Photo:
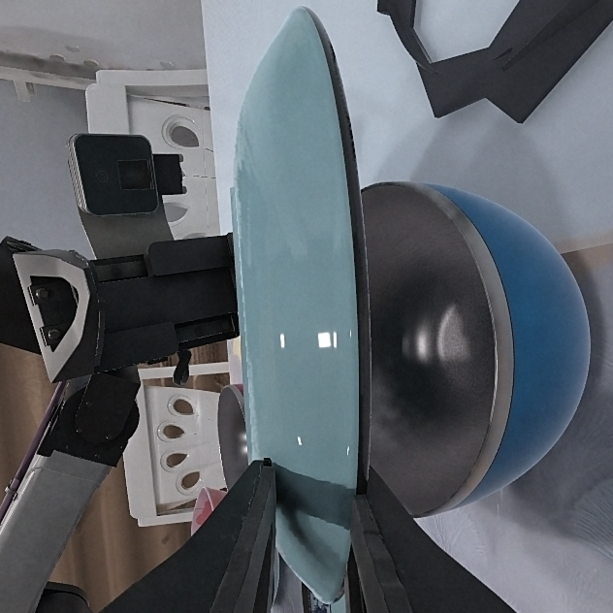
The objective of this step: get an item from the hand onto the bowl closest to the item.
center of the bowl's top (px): (364, 354)
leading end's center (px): (296, 328)
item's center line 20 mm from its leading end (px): (242, 331)
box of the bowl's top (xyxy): [300, 181, 497, 519]
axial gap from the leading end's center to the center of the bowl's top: 25.3 mm
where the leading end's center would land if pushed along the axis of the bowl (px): (355, 324)
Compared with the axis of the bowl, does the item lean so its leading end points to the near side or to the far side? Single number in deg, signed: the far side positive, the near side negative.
-16
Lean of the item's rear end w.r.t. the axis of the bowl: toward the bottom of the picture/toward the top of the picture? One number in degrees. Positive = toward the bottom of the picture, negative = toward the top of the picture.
-1
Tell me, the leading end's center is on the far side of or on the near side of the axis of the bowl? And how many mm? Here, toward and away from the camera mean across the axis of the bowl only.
far side, 5.3 mm
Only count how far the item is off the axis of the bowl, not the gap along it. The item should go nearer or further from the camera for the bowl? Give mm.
Nearer, 5.3 mm.
